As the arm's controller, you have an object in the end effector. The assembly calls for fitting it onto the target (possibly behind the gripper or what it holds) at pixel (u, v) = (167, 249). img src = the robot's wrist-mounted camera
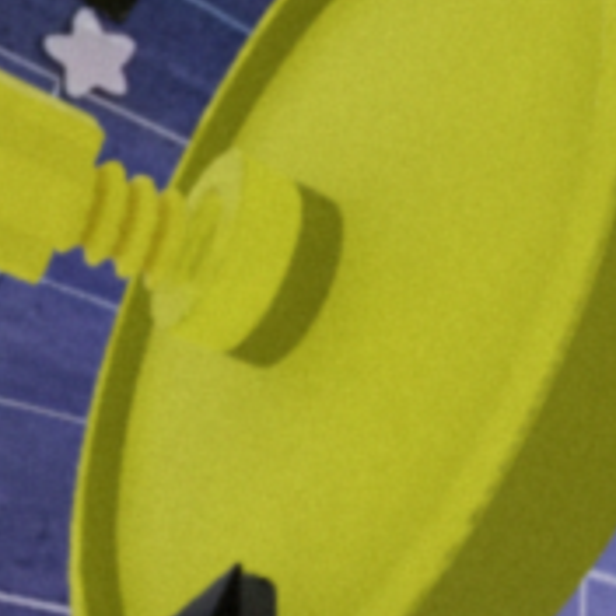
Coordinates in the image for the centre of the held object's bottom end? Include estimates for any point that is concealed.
(193, 239)

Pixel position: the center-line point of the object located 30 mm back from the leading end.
(310, 290)

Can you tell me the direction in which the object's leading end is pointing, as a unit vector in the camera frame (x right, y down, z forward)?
[-0.84, -0.34, -0.42]

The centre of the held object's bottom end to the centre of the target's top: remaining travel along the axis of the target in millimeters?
2.8 mm

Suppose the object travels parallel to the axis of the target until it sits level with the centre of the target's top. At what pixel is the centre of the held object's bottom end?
(182, 233)

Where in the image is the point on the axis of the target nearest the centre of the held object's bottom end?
(178, 254)

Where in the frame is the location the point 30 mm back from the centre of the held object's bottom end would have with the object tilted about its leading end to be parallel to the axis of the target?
(309, 291)

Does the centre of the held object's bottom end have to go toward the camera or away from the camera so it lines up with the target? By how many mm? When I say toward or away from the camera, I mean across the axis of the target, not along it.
Unclear from this view: probably between 1.0 mm away and 14.0 mm away. A closer look or another angle would help.
